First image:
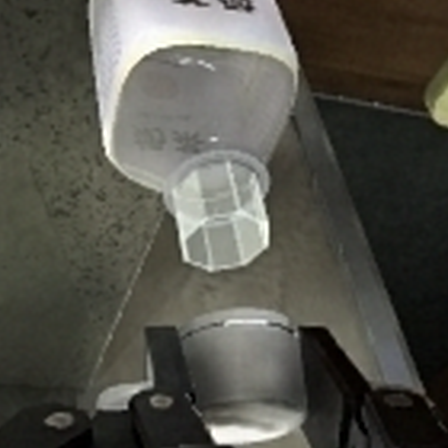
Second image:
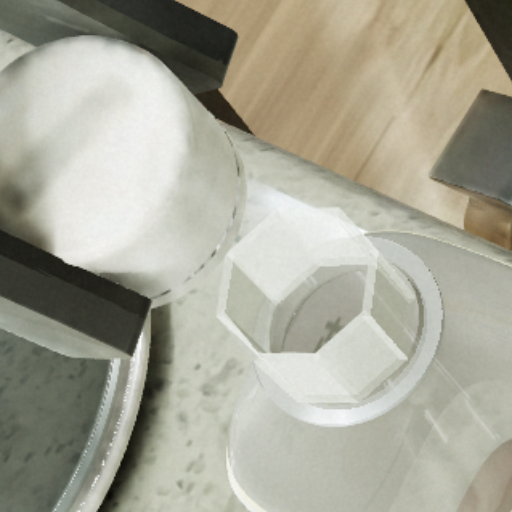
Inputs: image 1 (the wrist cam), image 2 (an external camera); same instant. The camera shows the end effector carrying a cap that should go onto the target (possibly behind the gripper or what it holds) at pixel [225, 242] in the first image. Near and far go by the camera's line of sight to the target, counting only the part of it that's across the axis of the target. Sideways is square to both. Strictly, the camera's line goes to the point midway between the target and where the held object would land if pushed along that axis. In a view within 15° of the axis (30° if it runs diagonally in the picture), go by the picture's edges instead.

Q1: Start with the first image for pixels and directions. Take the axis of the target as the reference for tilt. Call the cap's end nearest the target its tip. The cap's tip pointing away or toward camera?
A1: toward
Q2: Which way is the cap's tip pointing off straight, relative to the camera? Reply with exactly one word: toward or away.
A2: toward
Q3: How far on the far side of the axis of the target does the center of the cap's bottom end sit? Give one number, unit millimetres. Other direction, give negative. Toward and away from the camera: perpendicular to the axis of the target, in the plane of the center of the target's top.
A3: -9.2
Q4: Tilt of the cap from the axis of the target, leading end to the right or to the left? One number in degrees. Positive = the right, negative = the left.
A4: +6
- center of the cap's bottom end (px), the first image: (233,336)
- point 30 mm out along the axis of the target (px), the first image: (245,331)
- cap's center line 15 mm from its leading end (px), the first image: (238,395)
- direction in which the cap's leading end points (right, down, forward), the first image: [-0.01, -0.90, 0.44]
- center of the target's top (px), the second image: (296,282)
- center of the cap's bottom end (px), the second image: (134,203)
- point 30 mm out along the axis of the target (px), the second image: (218,197)
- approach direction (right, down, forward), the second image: [0.33, 0.38, 0.86]
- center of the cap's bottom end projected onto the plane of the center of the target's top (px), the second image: (237,305)
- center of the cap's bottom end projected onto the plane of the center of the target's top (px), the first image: (210,224)
